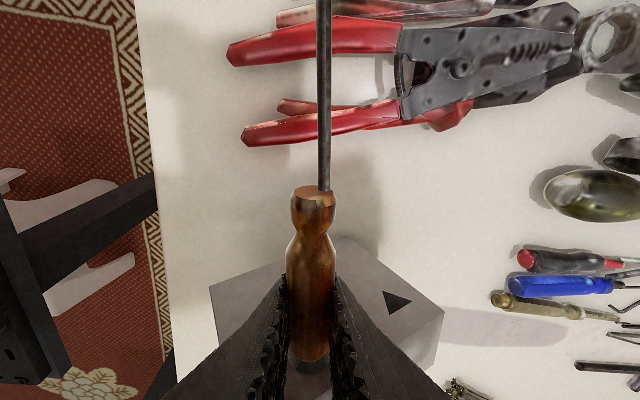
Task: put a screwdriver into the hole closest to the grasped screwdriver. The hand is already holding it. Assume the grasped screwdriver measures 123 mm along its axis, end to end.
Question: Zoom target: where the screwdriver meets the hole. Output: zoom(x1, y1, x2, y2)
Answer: zoom(210, 190, 410, 390)
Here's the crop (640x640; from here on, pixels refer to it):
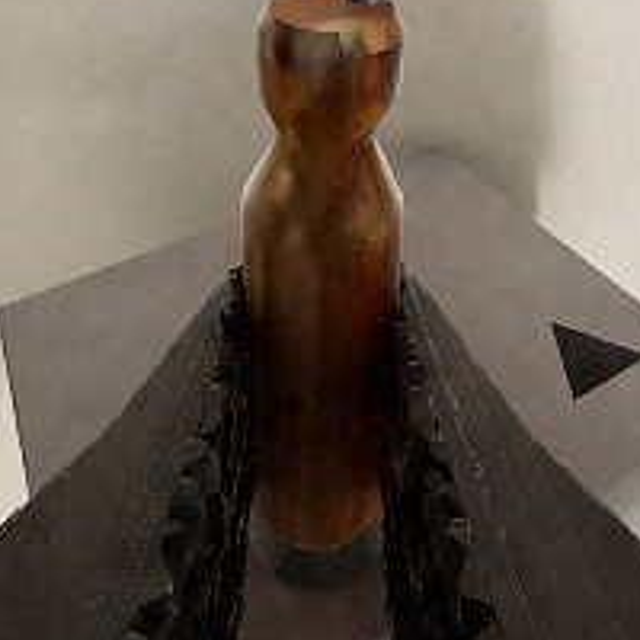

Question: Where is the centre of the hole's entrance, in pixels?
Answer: (319, 514)

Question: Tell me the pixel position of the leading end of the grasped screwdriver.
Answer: (317, 492)

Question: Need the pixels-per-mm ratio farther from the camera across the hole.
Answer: 7.5

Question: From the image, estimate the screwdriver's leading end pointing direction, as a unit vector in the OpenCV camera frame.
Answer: [-0.03, 0.92, 0.40]

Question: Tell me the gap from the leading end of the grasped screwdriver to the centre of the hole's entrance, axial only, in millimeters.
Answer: 4.7 mm

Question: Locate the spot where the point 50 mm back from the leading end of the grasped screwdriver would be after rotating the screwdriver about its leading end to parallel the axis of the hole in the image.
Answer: (280, 163)

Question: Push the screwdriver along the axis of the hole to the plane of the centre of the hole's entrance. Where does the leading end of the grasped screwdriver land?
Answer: (320, 517)

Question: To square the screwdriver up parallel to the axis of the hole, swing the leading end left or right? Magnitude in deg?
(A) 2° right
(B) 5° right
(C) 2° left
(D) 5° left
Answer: B

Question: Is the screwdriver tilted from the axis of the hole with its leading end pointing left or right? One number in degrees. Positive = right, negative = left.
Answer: -5

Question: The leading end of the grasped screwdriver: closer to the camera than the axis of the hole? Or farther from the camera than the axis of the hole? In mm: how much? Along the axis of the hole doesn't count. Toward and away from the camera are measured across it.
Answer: Closer, 0.3 mm

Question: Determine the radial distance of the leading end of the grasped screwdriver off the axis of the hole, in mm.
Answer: 0.3 mm
